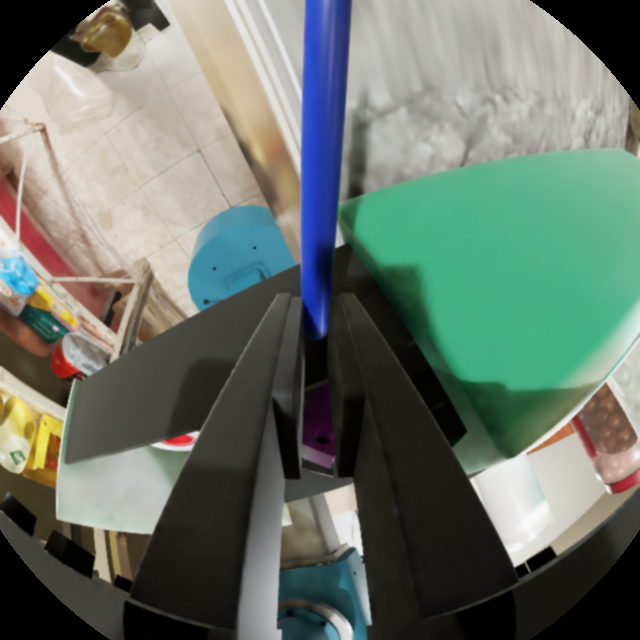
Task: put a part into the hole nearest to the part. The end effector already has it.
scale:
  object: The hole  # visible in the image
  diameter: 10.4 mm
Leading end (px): (314, 333)
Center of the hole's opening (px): (322, 435)
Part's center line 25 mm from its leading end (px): (317, 266)
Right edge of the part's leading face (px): (326, 334)
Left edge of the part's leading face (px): (302, 332)
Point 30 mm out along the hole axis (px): (325, 415)
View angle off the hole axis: 19°
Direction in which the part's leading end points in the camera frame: [-0.04, 0.70, 0.72]
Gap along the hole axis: 88 mm
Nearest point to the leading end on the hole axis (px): (336, 340)
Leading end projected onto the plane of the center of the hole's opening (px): (311, 431)
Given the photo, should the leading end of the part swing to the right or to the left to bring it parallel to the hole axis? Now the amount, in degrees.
0°
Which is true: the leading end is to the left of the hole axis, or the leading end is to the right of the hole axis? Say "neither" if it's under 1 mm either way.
Left
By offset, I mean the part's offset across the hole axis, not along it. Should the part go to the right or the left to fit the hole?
It should go to the right.
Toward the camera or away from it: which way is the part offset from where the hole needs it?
Away
